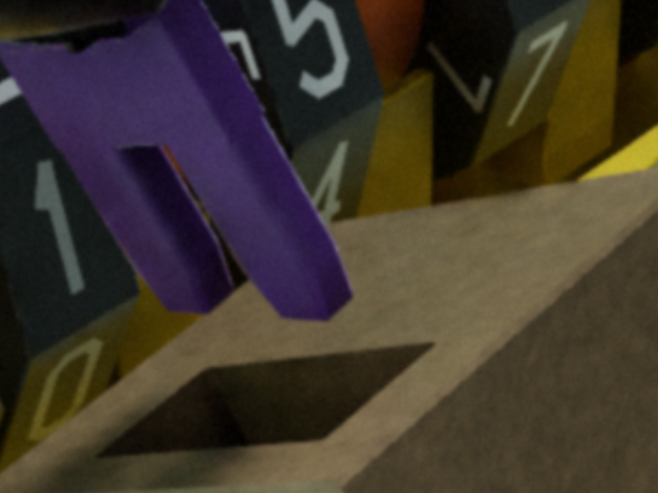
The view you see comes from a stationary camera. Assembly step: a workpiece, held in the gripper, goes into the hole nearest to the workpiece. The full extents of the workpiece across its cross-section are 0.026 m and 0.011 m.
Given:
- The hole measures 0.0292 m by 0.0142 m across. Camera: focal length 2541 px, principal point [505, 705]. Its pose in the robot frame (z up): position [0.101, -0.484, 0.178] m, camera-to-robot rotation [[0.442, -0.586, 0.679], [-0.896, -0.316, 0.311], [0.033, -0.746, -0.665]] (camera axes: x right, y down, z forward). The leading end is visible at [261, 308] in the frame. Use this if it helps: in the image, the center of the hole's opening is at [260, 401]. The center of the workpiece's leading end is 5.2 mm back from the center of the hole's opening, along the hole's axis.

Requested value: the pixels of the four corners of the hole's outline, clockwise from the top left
[92, 458], [205, 368], [438, 341], [323, 440]
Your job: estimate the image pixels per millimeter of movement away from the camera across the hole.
3.7
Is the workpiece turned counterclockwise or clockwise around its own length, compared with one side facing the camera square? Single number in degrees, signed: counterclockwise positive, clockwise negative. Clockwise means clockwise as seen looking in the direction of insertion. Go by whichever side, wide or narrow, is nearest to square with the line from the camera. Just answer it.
27.3
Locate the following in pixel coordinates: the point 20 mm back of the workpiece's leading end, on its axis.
[133, 93]
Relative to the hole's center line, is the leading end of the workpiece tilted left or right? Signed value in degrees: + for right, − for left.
3.3
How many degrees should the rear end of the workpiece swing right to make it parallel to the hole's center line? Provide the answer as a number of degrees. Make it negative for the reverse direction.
3.3
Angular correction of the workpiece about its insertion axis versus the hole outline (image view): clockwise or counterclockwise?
counterclockwise
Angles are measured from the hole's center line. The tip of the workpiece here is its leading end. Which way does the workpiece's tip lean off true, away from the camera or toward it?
Away
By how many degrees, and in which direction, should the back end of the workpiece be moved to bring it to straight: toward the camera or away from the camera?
5.0°, away from the camera
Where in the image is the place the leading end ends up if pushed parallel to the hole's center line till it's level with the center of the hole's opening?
[290, 364]
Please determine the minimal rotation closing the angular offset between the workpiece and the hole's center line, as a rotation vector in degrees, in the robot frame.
[-1, 5, -3]
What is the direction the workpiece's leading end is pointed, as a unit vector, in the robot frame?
[0.10, -0.47, -0.88]
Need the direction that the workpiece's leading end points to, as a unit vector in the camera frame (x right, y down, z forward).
[0.44, 0.74, 0.51]
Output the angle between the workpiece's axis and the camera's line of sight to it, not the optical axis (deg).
70.0°
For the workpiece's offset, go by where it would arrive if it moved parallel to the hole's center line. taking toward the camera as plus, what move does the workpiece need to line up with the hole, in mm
+5.3 mm
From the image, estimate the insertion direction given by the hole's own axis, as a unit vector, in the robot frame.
[0.00, -0.49, -0.87]
